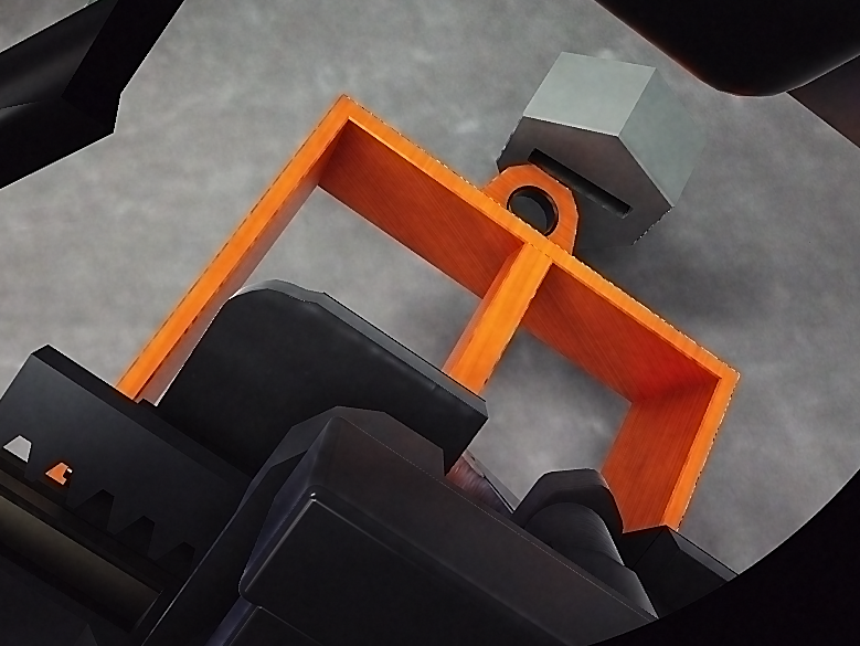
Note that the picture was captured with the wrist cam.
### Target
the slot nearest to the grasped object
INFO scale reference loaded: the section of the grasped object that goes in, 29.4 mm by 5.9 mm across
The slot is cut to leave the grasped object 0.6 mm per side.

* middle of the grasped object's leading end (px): (548, 181)
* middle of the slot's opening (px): (579, 184)
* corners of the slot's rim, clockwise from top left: (534, 147), (634, 208), (623, 219), (526, 160)
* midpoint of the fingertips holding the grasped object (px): (413, 450)
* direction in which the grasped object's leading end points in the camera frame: [0.48, -0.77, 0.42]
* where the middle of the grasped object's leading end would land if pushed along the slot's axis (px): (559, 161)
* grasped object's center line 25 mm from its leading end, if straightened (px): (504, 255)

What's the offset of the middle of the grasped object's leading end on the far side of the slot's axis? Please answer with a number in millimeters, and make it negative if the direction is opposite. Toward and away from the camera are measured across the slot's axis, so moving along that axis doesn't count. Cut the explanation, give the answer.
-4.6

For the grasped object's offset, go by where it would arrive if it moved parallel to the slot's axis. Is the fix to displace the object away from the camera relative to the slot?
Yes

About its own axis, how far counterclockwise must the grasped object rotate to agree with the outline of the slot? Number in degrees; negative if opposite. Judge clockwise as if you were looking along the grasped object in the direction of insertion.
7

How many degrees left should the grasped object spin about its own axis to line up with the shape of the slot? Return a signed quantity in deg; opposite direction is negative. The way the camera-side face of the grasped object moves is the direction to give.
7

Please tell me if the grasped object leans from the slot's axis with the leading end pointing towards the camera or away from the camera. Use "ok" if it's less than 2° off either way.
ok

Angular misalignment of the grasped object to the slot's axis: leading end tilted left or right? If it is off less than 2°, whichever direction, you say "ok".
ok

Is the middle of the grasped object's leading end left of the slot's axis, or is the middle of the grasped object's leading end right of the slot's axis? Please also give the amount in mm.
7.4 mm left
